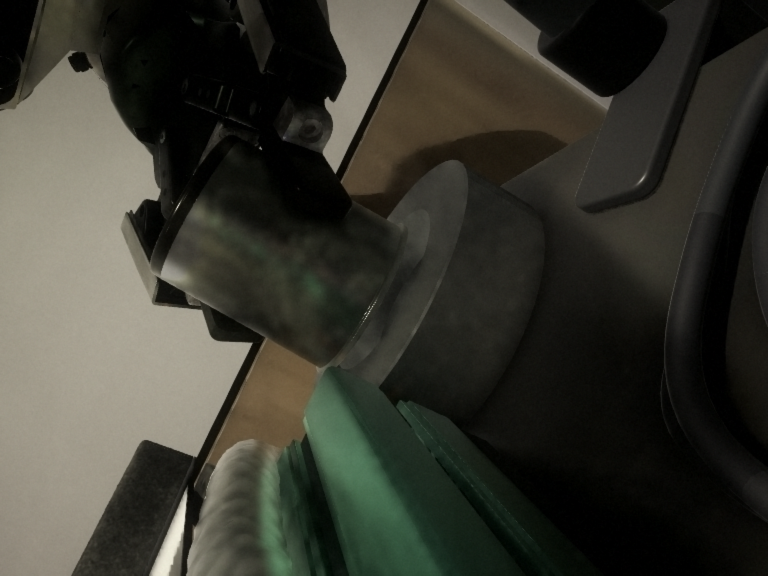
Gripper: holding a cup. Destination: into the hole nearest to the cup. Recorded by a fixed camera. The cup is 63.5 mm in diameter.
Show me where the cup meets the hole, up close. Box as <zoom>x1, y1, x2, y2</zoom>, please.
<zoom>120, 40, 510, 430</zoom>
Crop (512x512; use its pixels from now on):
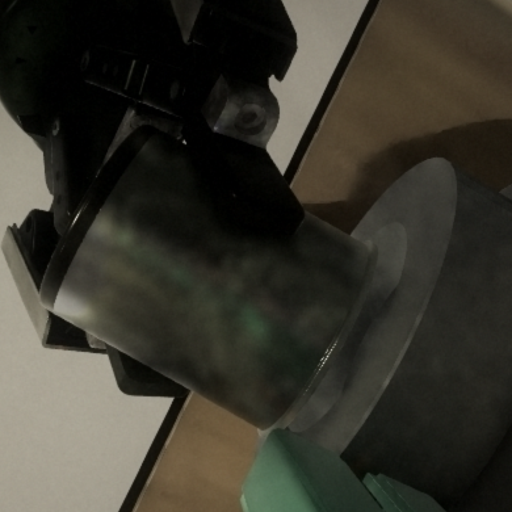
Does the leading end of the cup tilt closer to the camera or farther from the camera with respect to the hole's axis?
closer
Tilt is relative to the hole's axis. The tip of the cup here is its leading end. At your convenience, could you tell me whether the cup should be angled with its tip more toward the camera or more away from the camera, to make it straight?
Away
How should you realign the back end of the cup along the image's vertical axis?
Tilt it down
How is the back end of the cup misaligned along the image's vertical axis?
Tilted up
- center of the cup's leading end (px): [319, 339]
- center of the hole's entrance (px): [342, 325]
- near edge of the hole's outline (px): [375, 339]
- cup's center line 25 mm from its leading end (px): [243, 296]
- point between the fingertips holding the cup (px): [213, 321]
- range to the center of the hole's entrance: 21.5 cm
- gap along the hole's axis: 3.6 mm
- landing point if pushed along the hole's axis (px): [330, 345]
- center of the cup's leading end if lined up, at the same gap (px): [331, 319]
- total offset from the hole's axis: 6.9 mm
